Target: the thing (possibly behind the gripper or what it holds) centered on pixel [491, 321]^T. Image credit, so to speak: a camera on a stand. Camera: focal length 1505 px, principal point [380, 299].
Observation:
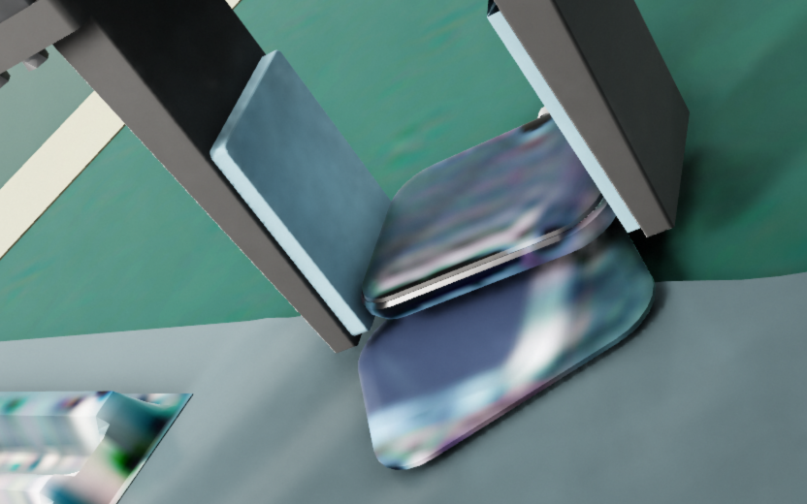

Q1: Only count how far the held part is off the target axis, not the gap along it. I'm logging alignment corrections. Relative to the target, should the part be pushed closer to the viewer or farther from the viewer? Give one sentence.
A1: It should be pushed closer to the viewer.

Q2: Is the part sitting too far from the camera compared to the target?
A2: Yes

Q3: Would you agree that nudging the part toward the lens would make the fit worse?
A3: No

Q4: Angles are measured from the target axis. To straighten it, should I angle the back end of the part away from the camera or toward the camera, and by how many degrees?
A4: Toward the camera, 1.8 degrees

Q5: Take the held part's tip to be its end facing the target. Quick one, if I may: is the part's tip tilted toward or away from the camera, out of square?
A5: Toward

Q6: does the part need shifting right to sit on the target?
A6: no
